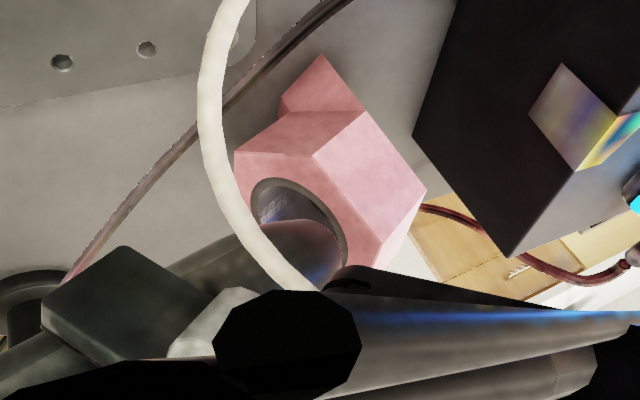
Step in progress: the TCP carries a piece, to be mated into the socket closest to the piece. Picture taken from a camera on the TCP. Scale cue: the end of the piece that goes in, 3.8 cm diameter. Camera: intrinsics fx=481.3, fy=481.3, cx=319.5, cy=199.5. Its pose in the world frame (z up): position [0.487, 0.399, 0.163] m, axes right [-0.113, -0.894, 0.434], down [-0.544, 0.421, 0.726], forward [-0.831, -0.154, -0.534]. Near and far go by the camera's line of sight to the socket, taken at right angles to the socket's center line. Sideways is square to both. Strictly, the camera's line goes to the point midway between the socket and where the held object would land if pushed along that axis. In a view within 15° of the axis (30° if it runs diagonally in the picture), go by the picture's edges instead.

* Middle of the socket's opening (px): [296, 229]
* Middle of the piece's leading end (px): [313, 250]
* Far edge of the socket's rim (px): [278, 249]
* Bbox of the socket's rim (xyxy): [257, 185, 339, 269]
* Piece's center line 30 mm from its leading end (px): [262, 288]
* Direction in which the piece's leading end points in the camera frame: [0.51, -0.30, 0.81]
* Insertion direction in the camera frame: [0.56, -0.54, 0.63]
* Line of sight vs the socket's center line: 55.5 degrees
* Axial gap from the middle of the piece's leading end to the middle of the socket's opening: 13.8 mm
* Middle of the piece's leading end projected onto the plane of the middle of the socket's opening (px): [334, 228]
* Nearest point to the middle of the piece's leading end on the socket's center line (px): [275, 250]
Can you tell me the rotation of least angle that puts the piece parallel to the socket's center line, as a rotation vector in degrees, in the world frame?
[-1, -8, 15]
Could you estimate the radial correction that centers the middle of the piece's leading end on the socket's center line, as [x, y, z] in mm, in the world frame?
[-10.8, 11.5, -13.1]
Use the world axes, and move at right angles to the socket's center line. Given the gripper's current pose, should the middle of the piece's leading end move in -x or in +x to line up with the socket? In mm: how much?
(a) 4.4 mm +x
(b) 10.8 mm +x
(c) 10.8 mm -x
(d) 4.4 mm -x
c
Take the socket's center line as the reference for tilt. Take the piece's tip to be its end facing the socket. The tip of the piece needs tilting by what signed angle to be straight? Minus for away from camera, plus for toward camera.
+16.0°
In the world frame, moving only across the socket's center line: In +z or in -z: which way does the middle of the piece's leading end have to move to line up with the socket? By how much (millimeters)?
-z, 13.1 mm
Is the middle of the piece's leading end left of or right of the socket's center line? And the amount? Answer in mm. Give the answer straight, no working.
Right, 10.1 mm
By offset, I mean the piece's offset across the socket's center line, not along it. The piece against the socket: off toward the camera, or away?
toward the camera
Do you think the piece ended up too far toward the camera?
Yes
